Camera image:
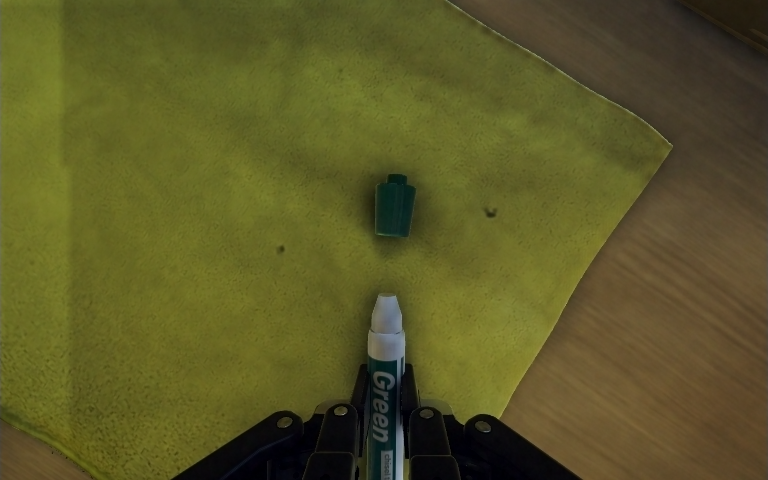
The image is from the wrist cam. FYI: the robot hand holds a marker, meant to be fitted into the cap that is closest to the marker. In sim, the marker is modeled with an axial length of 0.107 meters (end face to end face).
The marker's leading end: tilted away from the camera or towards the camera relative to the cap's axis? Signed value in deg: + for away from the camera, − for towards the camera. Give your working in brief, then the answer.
Leading end at (387, 294)
50 mm back along its center line: (385, 396)
If it were straight, that would be at (378, 397)
The difference has a component of 0.6 px away from the camera
At about 1.28 px/mm, that's 0.6 / 1.28 = 0.5 mm
Its rear end leans asin(0.5 / 50) = 1° that way, so its leading end points towards the camera
Answer: -1
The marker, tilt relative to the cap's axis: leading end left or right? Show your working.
Leading end at (387, 294)
50 mm back along its center line: (385, 396)
If it were straight, that would be at (378, 397)
The difference has a component of 7.5 px right
At about 2.07 px/mm, that's 7.5 / 2.07 = 3.6 mm
Its rear end leans asin(3.6 / 50) = 4° that way, so its leading end points left
Answer: left
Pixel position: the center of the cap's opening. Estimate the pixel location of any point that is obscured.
(392, 235)
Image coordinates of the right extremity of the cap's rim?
(407, 237)
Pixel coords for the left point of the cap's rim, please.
(376, 234)
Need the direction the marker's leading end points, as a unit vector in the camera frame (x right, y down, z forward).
[0.01, -1.00, -0.05]
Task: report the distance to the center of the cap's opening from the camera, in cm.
12.8 cm
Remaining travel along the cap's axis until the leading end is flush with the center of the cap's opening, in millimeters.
28.1 mm
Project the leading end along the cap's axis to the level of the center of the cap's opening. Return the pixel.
(392, 235)
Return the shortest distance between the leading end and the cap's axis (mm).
0.1
